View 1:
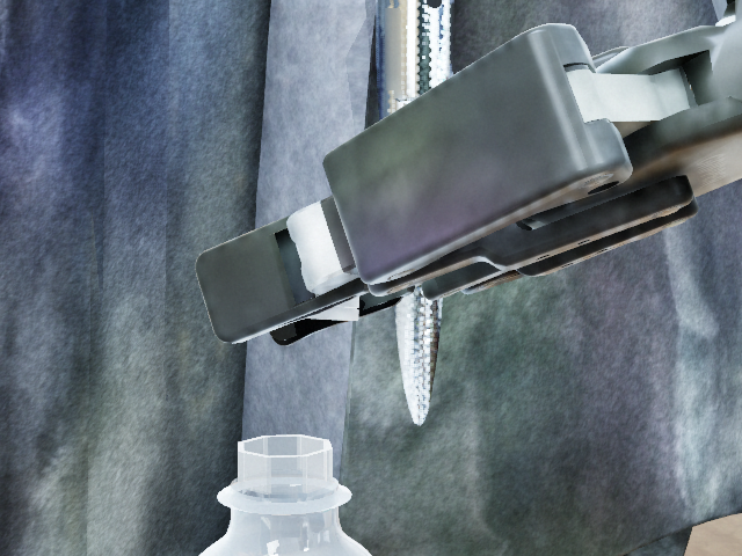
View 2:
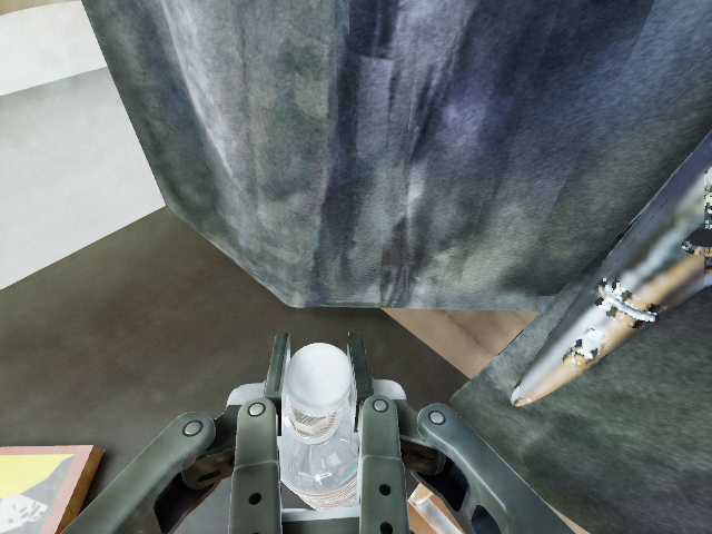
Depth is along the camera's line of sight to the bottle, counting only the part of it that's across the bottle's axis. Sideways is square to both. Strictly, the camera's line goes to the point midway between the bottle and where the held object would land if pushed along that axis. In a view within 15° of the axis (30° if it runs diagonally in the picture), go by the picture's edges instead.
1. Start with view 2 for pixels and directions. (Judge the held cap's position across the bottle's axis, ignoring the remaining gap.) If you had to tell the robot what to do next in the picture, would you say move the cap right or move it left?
I'd say move it left.
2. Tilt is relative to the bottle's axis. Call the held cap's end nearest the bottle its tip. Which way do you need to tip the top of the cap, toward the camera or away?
away
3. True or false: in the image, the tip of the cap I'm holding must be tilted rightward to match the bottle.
True
